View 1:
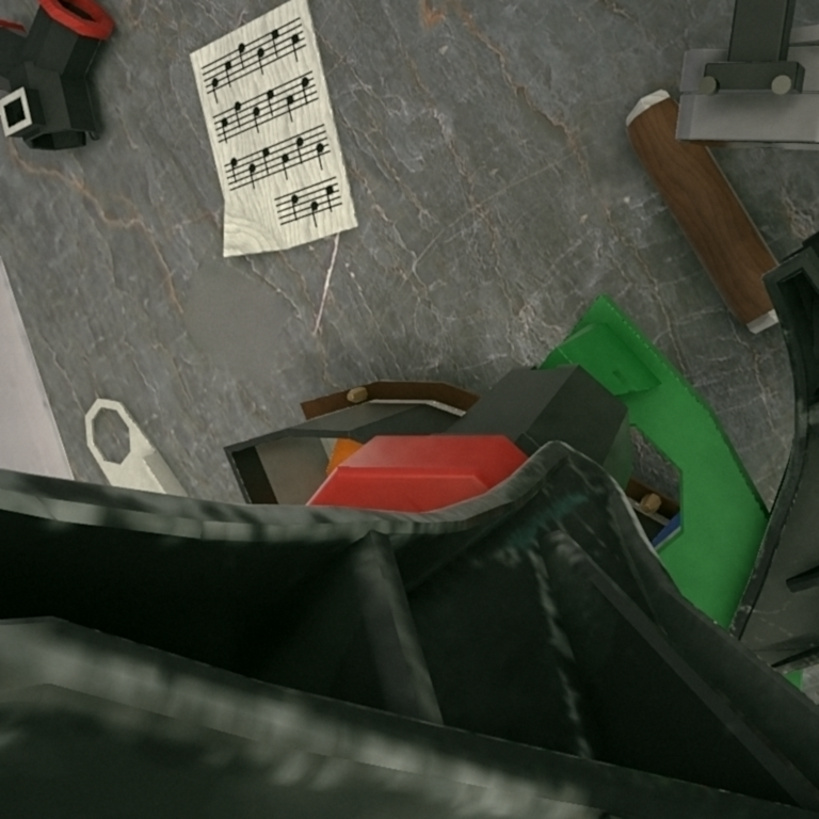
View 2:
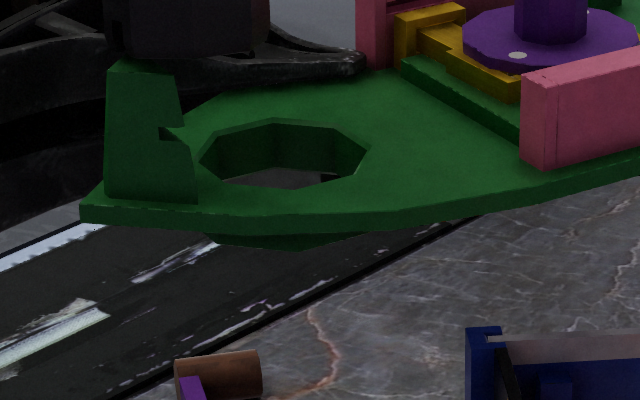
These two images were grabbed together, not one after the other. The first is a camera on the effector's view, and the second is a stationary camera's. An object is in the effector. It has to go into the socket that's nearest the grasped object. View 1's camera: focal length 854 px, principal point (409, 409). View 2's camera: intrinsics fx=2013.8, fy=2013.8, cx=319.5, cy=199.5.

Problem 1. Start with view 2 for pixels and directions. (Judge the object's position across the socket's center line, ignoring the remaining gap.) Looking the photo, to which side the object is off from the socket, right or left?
Left
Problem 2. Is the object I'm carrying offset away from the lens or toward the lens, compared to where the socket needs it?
It's offset toward the lens.
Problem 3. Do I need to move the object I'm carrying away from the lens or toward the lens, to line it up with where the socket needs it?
I need to move it away from the lens.
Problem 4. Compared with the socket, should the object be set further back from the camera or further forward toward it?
Further back
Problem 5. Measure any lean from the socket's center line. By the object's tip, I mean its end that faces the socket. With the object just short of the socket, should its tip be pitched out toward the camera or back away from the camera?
Back away from the camera
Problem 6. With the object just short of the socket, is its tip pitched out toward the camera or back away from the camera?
Out toward the camera
